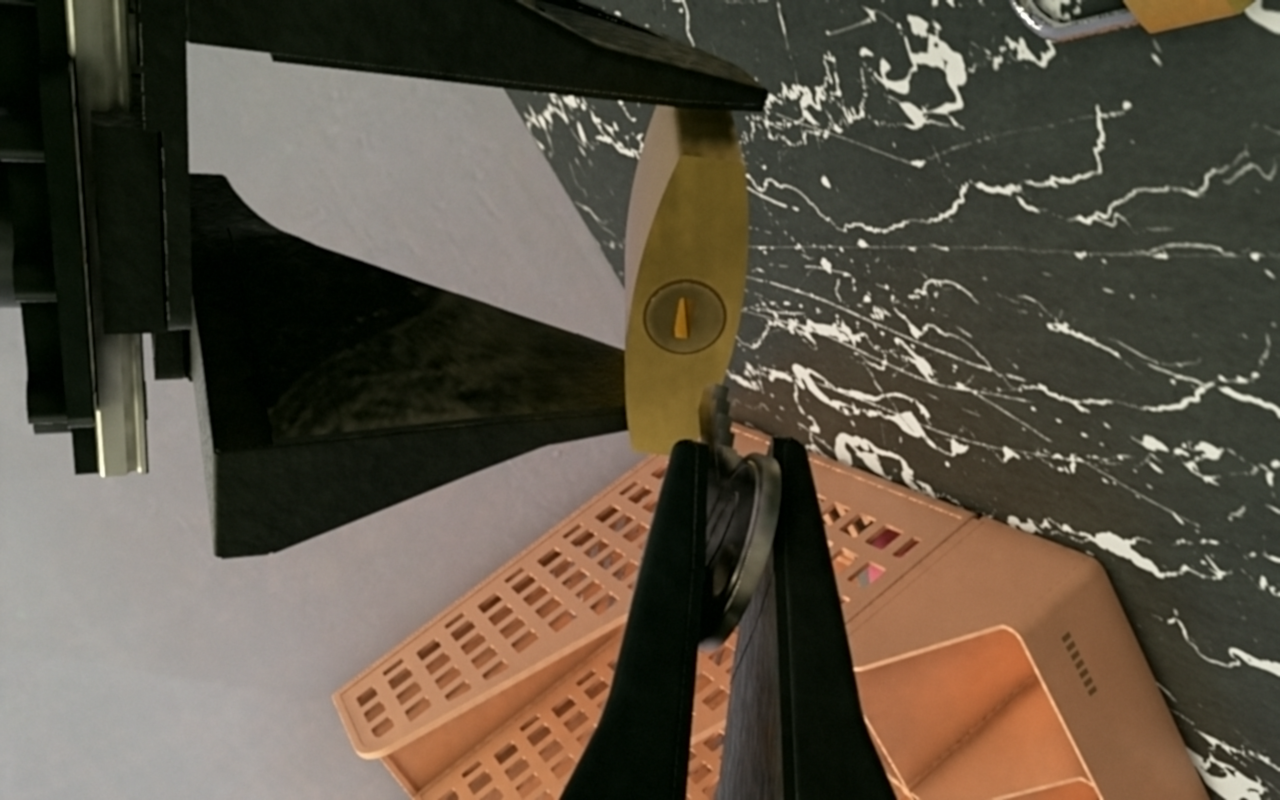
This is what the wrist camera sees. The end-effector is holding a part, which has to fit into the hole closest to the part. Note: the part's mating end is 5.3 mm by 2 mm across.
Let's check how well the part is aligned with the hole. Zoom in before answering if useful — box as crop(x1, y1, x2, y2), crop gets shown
crop(560, 130, 1060, 630)
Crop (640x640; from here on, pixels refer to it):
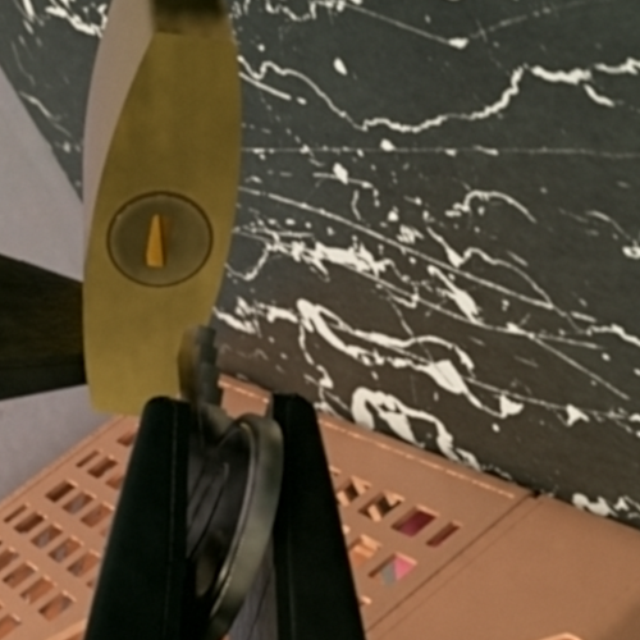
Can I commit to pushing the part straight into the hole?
No. Tilt the part's rear end 3 degrees away from the viewer, pivoting on its leading end. Roll it 11 degrees anticlockwise, as seen from its rear end. Move the part 2.1 mm to the left and 4.9 mm away from the viewer. Then push it straight in.
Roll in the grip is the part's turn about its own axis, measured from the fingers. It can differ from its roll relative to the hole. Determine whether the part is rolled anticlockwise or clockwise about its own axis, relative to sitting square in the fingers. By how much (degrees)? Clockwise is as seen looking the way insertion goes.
12 degrees clockwise
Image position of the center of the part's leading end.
(192, 336)
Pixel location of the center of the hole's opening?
(159, 240)
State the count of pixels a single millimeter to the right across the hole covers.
9.1
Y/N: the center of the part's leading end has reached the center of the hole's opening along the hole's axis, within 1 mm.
no
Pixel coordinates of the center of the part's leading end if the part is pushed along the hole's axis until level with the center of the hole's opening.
(174, 198)
